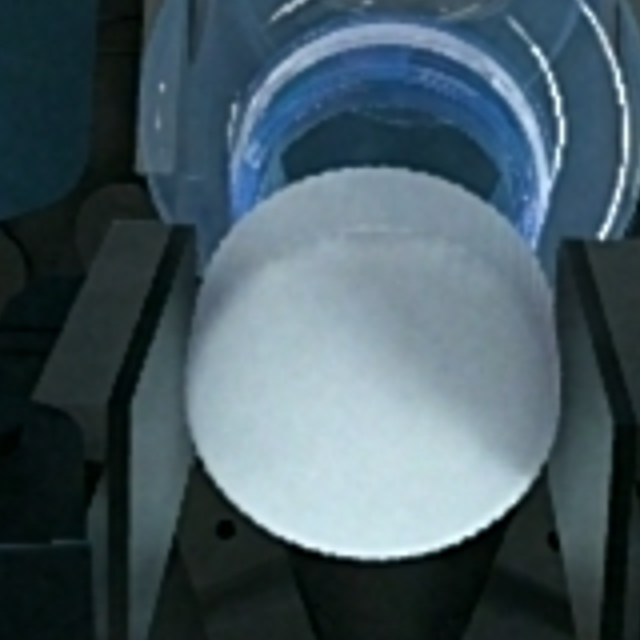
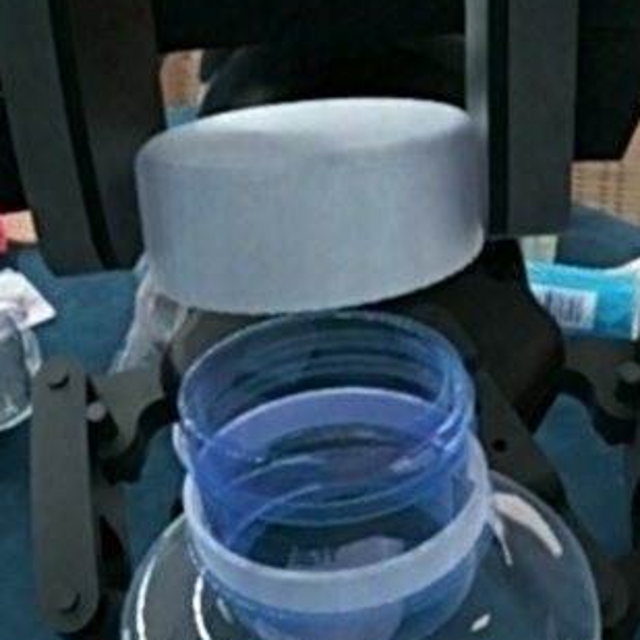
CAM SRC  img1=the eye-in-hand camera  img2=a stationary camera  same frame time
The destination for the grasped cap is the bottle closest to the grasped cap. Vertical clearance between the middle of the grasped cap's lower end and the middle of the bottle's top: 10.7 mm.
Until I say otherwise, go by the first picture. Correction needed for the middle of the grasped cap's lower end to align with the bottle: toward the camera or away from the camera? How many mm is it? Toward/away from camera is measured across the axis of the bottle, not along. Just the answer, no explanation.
5 mm toward
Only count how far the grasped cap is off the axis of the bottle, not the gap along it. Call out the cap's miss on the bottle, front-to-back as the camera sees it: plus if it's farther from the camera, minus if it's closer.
+5 mm
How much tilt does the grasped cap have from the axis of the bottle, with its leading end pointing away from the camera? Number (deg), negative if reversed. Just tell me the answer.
-5
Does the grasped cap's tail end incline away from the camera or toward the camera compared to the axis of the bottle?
Away
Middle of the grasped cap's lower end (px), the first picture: (375, 330)
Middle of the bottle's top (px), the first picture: (384, 230)
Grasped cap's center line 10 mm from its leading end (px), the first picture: (372, 391)
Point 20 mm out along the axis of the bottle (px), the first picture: (376, 322)
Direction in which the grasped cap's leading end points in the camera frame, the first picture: [0.02, -0.31, 0.95]
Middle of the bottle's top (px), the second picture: (319, 375)
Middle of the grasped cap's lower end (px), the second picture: (315, 249)
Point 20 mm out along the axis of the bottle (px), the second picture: (298, 171)
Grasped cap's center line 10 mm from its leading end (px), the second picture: (306, 144)
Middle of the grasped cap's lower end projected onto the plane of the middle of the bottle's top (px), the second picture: (325, 349)
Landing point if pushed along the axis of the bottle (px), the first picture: (379, 280)
